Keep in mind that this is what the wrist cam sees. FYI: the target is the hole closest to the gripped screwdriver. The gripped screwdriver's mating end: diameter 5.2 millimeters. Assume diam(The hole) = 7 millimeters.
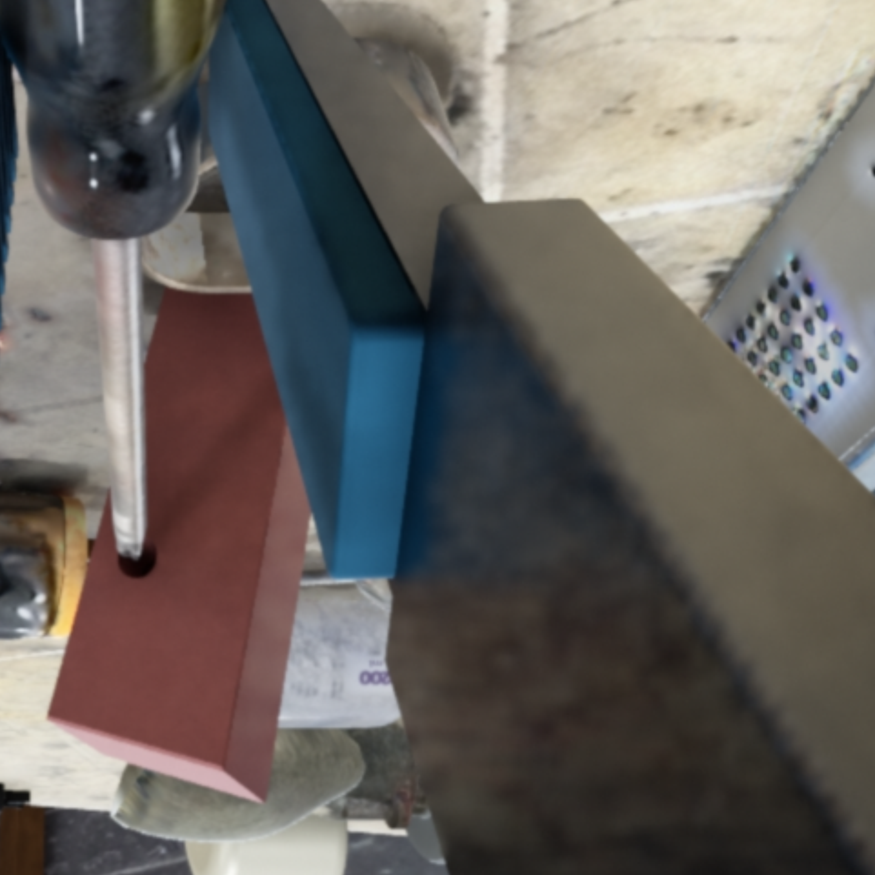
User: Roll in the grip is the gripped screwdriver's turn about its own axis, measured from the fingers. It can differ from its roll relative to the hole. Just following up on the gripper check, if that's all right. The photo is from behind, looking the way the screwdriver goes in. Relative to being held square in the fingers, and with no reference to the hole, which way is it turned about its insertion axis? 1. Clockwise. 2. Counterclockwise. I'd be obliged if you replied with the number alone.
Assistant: 1
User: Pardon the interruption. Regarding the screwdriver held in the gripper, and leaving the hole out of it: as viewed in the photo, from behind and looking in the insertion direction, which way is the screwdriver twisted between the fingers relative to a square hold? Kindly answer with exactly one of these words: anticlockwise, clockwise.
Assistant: clockwise
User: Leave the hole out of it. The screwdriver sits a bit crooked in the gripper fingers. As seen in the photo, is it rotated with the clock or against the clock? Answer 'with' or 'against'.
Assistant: with
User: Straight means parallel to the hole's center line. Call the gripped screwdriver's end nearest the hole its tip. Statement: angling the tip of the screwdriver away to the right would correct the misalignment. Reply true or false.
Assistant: true
